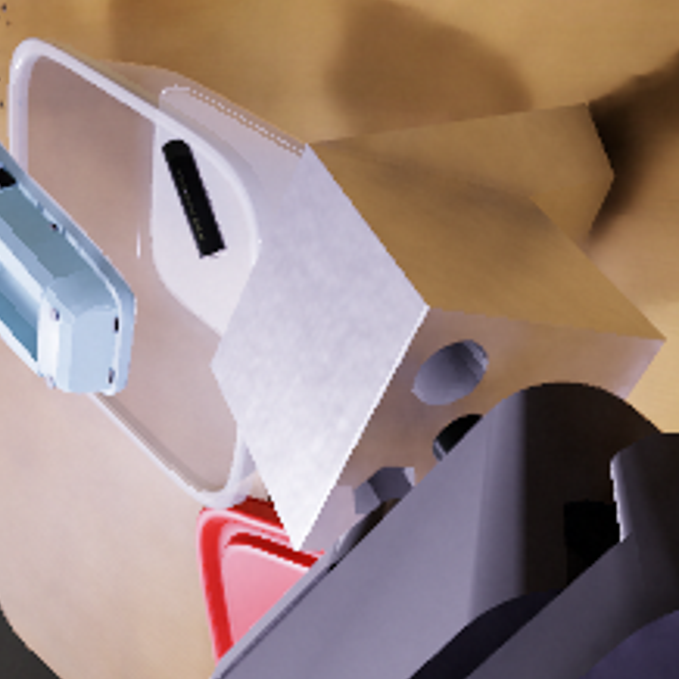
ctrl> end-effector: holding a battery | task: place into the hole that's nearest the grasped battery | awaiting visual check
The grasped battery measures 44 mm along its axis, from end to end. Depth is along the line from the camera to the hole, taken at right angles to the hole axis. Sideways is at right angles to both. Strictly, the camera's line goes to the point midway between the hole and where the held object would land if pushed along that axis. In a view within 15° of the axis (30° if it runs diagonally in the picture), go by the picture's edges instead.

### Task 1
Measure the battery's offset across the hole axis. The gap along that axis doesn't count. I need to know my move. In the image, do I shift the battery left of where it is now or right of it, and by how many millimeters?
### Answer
Right of it, 4 mm
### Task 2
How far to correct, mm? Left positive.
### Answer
-4 mm
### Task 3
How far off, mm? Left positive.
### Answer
4 mm
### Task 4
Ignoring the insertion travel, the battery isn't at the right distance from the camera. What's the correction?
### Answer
Bring it closer to the camera.
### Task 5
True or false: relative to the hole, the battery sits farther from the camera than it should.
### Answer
True
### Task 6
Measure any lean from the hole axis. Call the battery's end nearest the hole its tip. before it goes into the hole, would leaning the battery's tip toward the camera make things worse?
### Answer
yes
